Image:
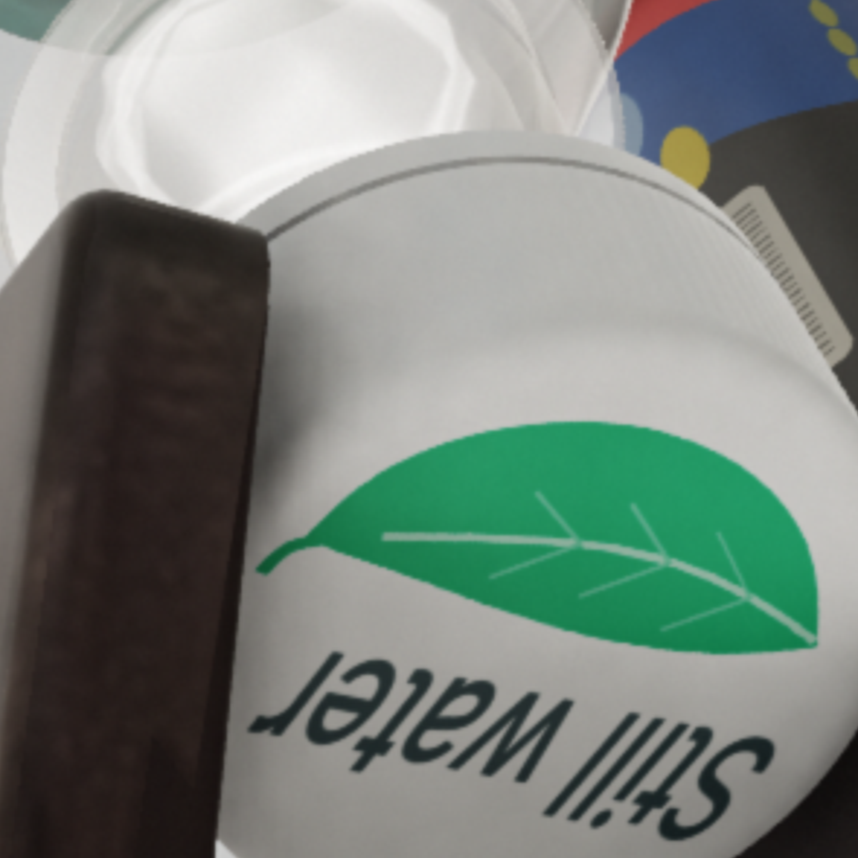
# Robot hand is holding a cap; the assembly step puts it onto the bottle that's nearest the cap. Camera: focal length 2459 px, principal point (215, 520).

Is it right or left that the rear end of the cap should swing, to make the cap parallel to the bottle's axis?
Left

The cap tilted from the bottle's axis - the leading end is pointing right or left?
Left

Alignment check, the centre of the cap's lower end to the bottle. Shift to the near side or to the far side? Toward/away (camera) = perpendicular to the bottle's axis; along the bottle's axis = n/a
Near side

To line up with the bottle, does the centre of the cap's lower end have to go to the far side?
No

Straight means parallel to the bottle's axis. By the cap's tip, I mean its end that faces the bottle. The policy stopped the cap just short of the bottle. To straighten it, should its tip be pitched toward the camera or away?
Its tip should be pitched toward the camera.
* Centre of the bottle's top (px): (370, 373)
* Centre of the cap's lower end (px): (450, 456)
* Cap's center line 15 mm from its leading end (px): (536, 649)
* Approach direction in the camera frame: [-0.12, -0.61, 0.78]
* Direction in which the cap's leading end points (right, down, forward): [-0.15, -0.54, 0.83]
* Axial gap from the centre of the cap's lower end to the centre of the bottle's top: 2.6 mm
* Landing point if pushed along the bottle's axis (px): (439, 424)
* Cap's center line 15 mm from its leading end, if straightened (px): (522, 672)
